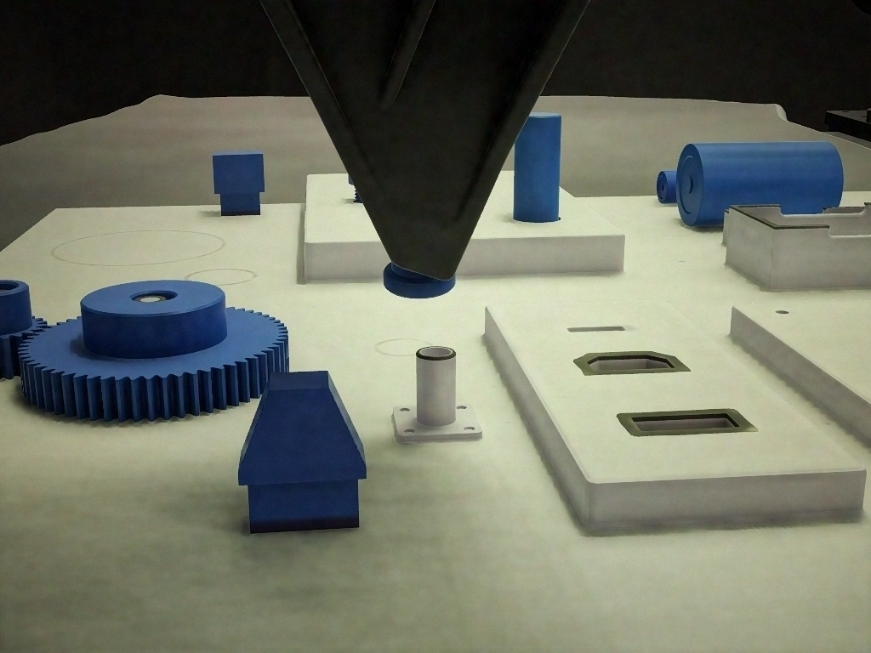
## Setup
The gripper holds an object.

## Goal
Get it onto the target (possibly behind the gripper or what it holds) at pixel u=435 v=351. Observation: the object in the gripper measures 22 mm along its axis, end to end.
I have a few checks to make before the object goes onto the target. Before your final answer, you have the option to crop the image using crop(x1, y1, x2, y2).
crop(330, 230, 500, 400)
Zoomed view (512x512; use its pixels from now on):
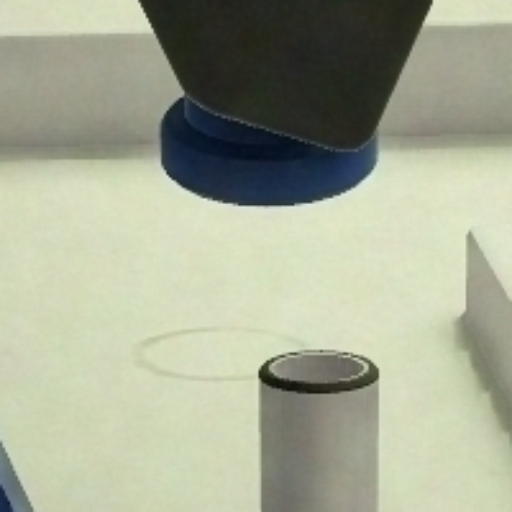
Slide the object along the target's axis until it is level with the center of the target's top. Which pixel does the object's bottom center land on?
(271, 375)
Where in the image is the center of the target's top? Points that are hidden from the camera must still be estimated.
(318, 367)
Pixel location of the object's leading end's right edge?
(379, 164)
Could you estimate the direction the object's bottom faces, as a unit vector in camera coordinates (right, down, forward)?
[0.00, 0.90, 0.44]
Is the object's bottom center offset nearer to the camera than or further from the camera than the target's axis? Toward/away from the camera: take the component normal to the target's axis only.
Nearer
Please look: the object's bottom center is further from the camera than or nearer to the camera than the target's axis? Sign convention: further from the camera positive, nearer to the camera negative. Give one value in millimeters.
-2
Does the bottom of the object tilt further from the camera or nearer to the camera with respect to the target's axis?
Further
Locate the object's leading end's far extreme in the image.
(270, 121)
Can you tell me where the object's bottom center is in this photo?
(269, 164)
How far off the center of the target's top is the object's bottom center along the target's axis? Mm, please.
15 mm
